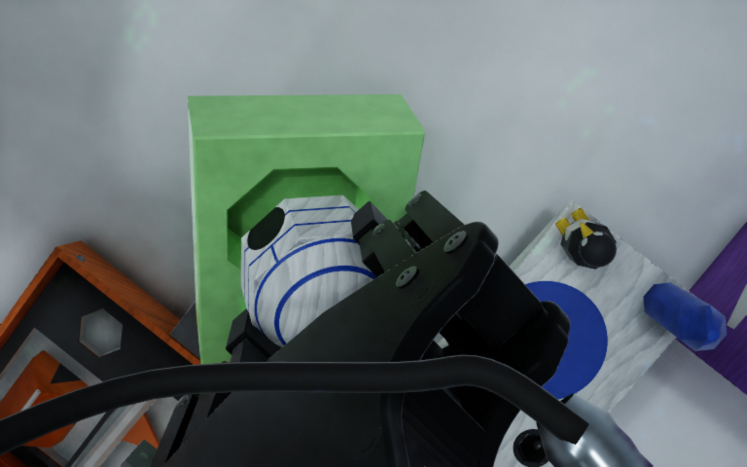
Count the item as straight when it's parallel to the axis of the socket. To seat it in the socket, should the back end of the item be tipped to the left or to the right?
left

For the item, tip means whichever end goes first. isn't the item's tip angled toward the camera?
no

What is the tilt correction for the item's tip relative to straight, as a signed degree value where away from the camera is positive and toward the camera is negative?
-2°

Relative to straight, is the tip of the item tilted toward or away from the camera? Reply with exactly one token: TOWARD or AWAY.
AWAY

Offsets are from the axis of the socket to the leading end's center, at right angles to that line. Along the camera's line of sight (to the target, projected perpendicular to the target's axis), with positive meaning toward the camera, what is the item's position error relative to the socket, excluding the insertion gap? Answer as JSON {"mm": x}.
{"mm": -2.0}
